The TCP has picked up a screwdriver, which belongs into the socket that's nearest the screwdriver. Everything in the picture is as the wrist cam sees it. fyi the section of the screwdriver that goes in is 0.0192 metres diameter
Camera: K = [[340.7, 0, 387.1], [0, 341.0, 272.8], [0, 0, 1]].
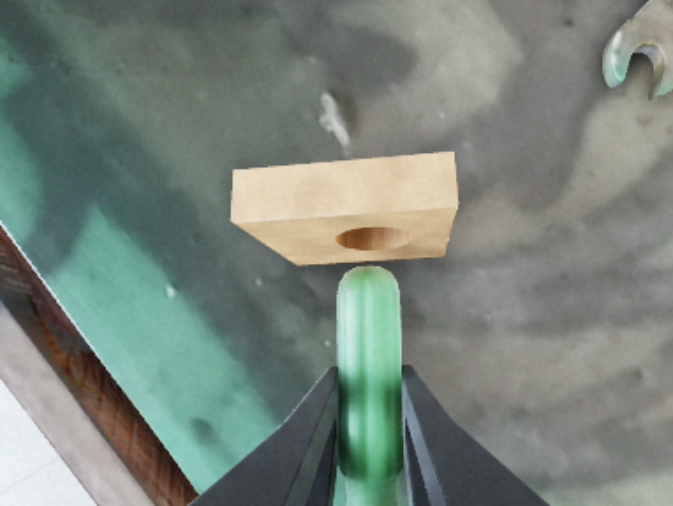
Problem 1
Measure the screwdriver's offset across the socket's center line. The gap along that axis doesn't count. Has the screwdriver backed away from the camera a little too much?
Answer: Yes

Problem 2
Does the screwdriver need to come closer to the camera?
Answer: Yes.

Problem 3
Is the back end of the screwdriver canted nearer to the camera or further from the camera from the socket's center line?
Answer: Further

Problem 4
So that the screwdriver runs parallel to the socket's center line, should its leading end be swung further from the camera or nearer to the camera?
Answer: Further

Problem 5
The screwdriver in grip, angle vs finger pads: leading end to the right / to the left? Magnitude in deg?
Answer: 1° left

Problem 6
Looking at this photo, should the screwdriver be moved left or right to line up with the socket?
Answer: It should be moved right.

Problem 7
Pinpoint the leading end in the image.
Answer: (368, 266)

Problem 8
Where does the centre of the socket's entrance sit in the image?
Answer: (373, 240)

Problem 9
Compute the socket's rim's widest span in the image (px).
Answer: 76

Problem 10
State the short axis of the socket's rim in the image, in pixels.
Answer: 24

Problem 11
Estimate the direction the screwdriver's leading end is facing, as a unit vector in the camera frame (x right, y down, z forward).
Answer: [-0.03, -0.99, 0.11]

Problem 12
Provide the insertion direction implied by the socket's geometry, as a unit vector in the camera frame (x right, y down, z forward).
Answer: [-0.04, -0.98, 0.21]

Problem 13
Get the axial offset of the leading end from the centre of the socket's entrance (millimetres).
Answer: 8

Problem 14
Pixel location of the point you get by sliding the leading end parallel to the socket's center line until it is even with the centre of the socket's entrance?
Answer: (367, 242)

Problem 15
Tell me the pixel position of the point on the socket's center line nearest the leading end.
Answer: (374, 264)
